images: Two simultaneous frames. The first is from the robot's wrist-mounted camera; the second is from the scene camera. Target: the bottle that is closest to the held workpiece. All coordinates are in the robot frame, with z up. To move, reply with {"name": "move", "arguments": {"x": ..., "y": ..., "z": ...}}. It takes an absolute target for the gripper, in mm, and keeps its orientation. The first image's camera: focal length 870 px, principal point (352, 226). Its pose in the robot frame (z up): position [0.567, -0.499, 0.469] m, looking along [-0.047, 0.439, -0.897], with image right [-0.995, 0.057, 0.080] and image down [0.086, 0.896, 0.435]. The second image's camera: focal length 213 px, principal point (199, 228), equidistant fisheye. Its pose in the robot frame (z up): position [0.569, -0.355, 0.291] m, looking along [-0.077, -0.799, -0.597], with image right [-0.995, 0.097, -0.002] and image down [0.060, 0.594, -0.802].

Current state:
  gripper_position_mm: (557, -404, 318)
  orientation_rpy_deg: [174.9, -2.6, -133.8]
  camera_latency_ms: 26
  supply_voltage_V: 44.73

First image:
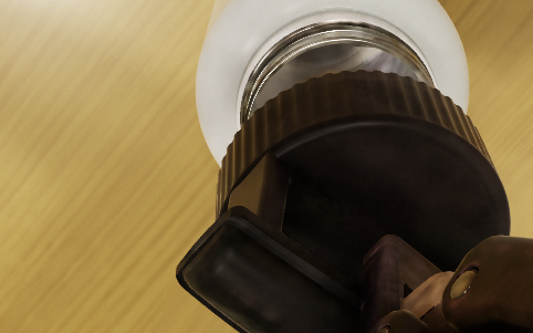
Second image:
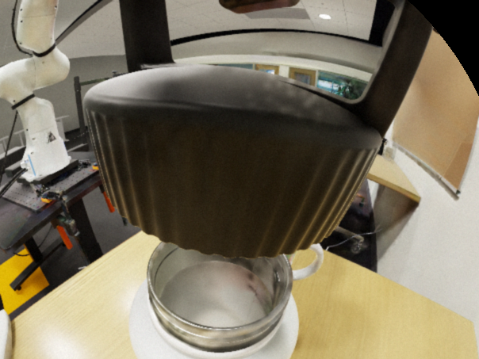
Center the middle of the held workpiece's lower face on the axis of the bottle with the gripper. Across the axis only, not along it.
{"name": "move", "arguments": {"x": 557, "y": -404, "z": 318}}
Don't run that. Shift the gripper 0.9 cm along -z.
{"name": "move", "arguments": {"x": 557, "y": -404, "z": 309}}
